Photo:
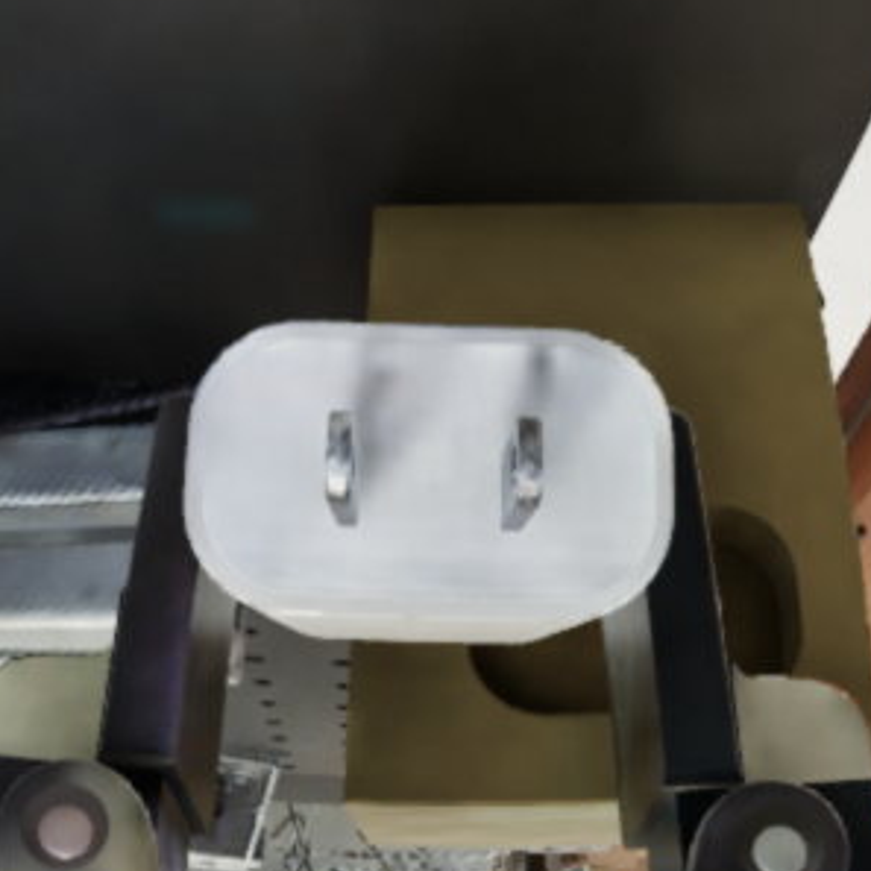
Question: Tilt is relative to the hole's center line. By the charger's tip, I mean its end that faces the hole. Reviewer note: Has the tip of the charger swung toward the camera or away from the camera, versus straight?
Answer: The tip has swung 16° away from the camera.
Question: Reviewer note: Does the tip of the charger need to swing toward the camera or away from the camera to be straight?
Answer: The tip needs to swing 16° toward the camera.
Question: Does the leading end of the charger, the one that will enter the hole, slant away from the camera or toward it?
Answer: away
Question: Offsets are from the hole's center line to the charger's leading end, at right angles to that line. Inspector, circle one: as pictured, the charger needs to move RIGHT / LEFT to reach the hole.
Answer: Right
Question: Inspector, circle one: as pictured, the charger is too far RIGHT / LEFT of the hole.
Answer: Left
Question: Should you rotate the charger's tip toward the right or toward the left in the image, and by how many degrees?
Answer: Toward the right, 6°
